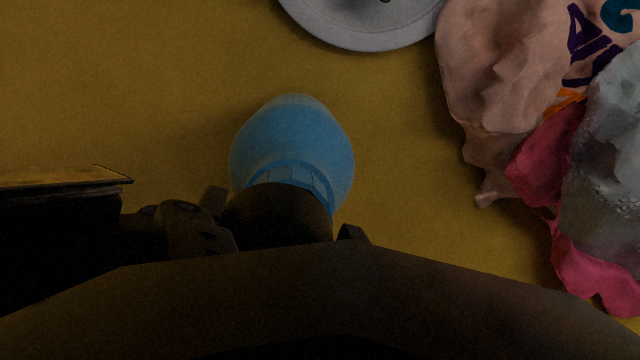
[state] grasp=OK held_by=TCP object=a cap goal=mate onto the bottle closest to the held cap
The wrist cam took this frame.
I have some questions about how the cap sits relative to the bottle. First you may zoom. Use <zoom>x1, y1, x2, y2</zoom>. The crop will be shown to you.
<zoom>120, 120, 360, 360</zoom>
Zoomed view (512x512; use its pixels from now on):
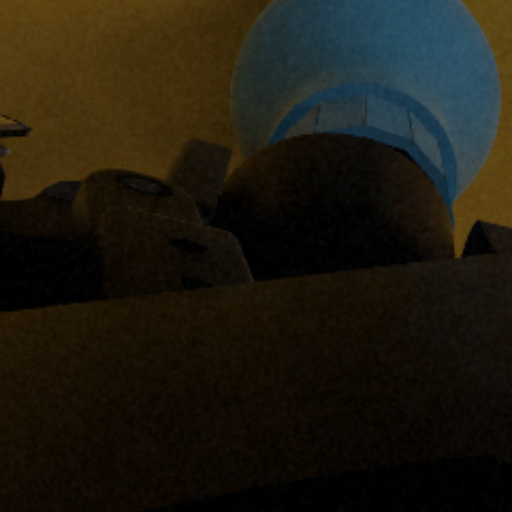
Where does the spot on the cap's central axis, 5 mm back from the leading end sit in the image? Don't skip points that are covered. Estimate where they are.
(327, 262)
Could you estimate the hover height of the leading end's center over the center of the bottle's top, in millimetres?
15.4 mm
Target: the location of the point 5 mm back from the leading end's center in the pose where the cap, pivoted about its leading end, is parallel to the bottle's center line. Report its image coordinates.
(328, 258)
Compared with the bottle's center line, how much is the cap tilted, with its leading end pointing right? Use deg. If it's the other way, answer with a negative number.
0
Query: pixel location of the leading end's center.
(329, 246)
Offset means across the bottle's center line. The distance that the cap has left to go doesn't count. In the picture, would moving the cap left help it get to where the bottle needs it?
No
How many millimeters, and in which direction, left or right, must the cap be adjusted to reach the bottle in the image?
4.1 mm, right
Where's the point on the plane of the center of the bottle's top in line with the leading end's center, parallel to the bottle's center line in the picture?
(333, 216)
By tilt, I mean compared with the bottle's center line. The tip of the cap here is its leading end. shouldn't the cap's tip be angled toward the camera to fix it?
no
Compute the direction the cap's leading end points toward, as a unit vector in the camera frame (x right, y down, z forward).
[-0.03, -0.36, 0.93]
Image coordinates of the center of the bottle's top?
(357, 219)
